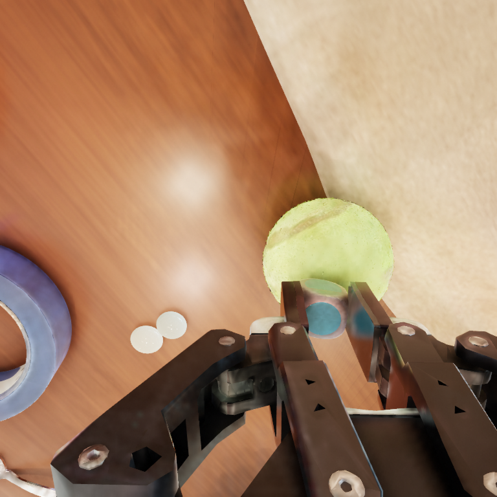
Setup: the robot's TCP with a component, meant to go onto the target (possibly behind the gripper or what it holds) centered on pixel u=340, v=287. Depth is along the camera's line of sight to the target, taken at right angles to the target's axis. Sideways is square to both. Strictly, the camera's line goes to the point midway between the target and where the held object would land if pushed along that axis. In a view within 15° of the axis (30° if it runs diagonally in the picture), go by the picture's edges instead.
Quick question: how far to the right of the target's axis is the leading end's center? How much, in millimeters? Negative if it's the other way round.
-10.9
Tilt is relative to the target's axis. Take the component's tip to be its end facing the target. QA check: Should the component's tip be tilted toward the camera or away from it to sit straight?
The tip should be tilted 6° toward the camera.
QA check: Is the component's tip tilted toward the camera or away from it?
The tip is tilted 6° away from the camera.
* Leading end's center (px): (317, 297)
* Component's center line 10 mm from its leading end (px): (320, 306)
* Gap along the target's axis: 1.2 mm
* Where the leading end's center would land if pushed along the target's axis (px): (316, 296)
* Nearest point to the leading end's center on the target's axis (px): (340, 288)
